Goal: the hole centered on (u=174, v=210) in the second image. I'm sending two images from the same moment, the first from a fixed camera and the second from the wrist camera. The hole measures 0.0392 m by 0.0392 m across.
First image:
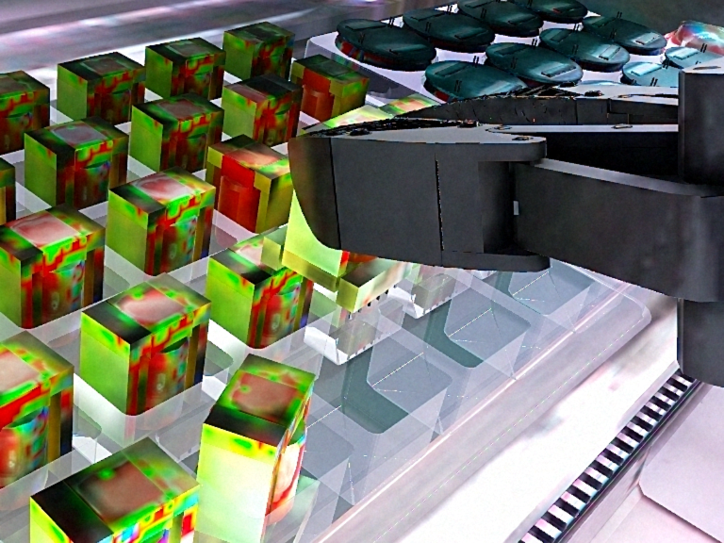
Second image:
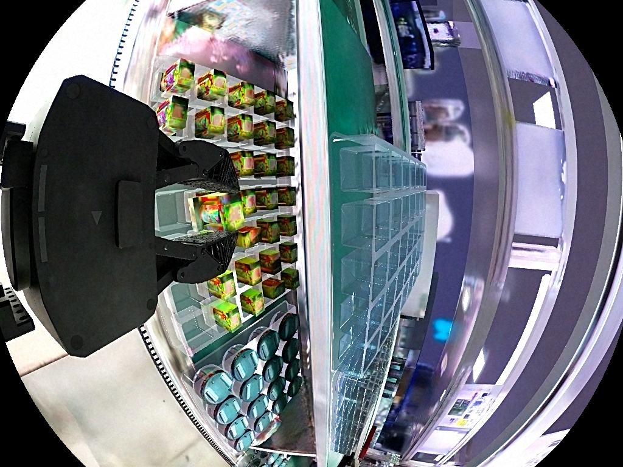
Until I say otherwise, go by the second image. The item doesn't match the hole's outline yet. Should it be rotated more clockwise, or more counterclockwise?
It should be rotated more clockwise.

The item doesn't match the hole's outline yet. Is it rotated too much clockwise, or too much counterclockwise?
It's rotated too much counterclockwise.

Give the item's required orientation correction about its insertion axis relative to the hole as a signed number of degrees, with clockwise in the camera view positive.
5°

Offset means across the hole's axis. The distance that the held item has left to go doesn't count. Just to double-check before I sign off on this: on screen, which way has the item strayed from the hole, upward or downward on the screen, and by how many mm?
Downward, 0.7 mm

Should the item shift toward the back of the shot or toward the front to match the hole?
Toward the front
